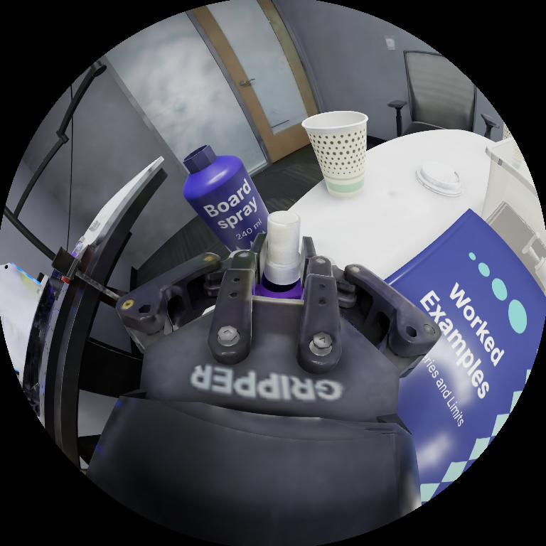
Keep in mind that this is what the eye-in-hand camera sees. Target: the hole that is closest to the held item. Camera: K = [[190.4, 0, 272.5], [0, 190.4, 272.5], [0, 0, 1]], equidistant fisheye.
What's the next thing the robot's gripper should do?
Tilt the held item's rear end 5.4° nearer to the camera, pivoting on its leading end. Shift the held item 2.7 mm to the left and 2.8 mm nearer to the camera. Then slide it straight in.
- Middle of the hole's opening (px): [279, 277]
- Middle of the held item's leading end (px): [282, 272]
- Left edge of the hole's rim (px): [259, 276]
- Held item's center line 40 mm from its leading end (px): [284, 226]
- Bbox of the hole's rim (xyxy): [259, 263, 298, 292]
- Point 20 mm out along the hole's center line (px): [279, 258]
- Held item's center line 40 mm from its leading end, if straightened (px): [283, 229]
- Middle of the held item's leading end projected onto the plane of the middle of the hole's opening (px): [282, 274]
